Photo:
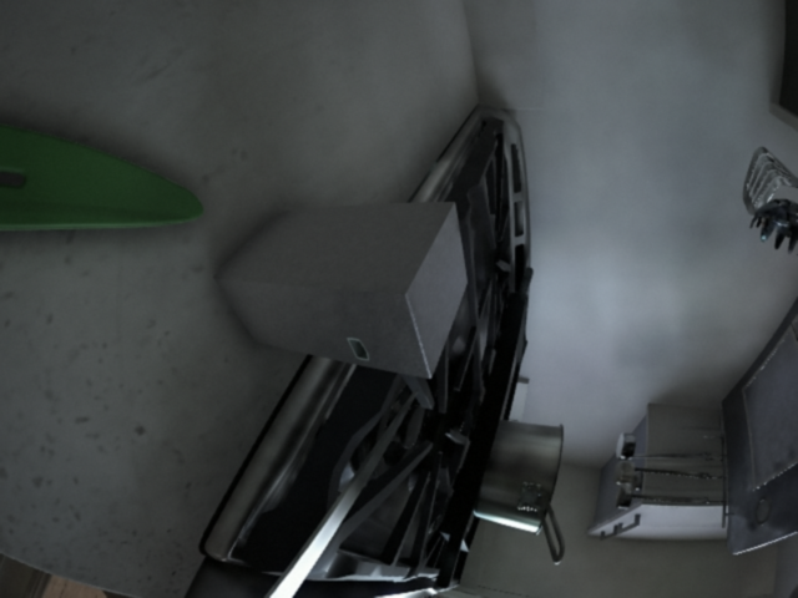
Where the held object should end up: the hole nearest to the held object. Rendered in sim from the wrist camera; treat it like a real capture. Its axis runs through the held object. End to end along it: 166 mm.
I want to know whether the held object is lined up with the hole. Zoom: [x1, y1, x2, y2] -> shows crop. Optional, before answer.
[290, 220, 630, 560]
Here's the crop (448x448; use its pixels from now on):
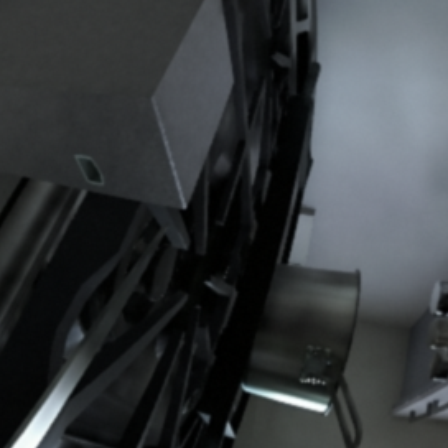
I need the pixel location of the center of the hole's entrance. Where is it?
(91, 170)
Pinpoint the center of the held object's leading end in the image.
(167, 222)
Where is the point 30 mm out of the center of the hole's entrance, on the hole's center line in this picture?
(30, 277)
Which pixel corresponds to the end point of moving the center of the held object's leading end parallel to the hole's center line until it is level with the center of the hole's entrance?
(188, 172)
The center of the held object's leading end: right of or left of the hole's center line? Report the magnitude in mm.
Right, 19.5 mm
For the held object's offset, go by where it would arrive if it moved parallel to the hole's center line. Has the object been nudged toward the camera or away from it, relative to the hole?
Toward it
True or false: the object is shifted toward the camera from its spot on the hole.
True
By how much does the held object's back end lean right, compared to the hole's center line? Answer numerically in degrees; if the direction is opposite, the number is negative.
-7
